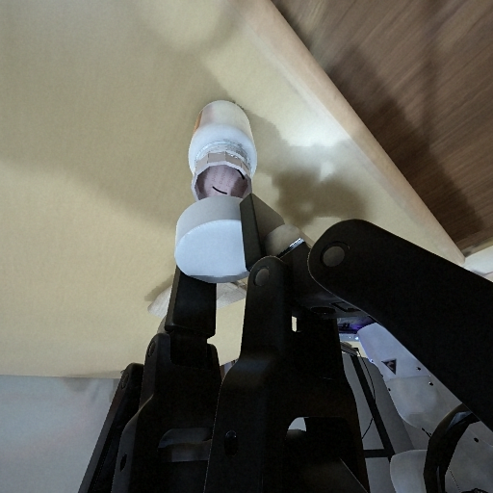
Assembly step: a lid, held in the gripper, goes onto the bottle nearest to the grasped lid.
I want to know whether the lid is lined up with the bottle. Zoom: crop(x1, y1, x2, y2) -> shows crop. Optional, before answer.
crop(150, 110, 320, 280)
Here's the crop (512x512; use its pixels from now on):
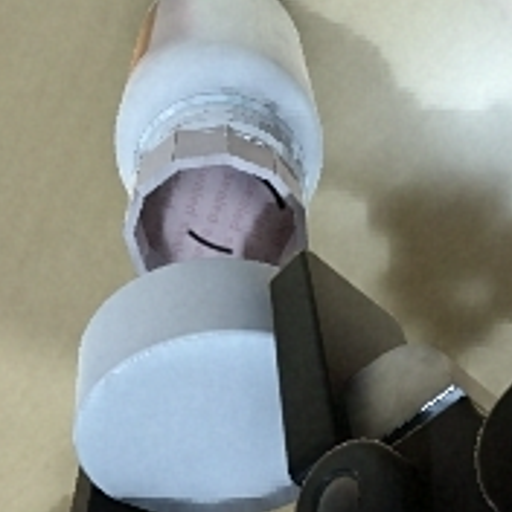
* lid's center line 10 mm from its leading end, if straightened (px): (216, 412)
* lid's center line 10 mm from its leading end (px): (222, 411)
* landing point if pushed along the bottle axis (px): (217, 243)
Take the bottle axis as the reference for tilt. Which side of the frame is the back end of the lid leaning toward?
Right
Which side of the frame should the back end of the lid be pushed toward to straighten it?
Left
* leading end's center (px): (216, 367)
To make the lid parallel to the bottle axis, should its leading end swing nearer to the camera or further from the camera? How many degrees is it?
1° nearer
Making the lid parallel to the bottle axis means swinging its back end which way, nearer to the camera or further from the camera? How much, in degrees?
1° further
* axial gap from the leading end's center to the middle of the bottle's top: 37.1 mm
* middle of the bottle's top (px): (218, 243)
